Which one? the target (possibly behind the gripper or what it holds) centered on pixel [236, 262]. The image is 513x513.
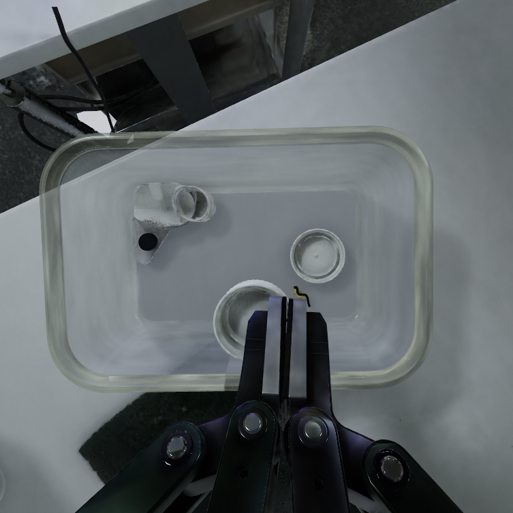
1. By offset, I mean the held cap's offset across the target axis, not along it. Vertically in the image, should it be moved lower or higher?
Higher

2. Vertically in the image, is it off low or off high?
Low

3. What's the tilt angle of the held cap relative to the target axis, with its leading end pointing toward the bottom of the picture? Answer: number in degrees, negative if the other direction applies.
-4

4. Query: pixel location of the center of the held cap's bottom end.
(255, 315)

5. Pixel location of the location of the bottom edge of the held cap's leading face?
(256, 351)

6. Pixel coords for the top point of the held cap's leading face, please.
(255, 279)

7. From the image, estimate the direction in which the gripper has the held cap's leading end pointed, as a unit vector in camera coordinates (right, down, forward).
[0.03, -0.12, 0.99]

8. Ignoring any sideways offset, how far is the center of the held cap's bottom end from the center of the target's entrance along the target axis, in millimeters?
Unclear from nearly end-on: probably 0 to 11 mm. A side view would help.

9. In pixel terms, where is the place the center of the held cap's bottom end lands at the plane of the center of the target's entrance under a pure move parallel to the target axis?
(256, 312)

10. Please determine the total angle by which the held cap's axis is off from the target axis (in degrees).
4°
